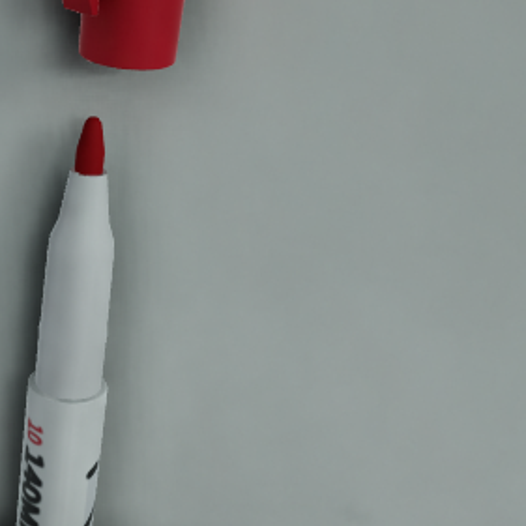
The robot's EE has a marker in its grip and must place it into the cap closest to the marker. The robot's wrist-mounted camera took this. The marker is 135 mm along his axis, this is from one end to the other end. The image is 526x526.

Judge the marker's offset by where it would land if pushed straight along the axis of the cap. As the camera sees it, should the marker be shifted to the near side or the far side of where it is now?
the near side

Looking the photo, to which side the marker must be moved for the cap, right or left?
Right

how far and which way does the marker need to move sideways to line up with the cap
3.0 mm right

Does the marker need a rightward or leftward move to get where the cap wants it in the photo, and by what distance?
Rightward, 3.0 mm
